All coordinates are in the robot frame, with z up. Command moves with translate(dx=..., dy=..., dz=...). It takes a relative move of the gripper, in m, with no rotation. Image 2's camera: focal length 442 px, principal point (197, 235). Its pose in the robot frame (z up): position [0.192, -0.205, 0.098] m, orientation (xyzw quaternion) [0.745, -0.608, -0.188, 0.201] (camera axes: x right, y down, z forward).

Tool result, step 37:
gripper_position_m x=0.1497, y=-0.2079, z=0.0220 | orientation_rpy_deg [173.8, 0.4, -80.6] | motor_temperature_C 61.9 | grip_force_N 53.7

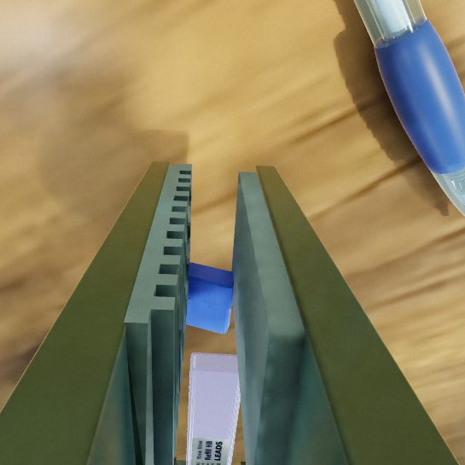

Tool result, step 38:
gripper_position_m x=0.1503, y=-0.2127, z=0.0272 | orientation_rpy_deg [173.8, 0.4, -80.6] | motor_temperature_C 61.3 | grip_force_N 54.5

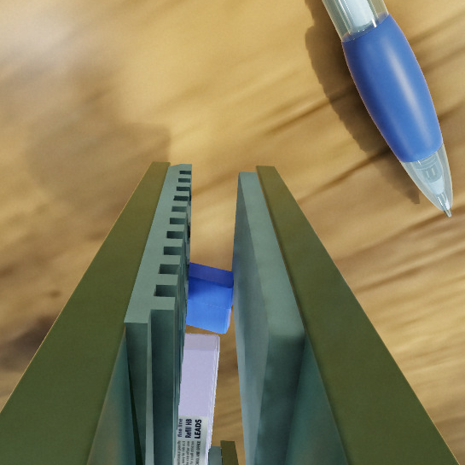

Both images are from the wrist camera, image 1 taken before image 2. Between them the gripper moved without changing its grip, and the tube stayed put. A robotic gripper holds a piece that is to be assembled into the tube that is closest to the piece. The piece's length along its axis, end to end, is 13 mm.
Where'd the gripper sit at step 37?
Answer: x=0.1497, y=-0.2079, z=0.0220
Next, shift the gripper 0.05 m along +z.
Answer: translate(dx=0.0000, dy=0.0000, dz=0.0500)
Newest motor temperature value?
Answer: 61.3 C
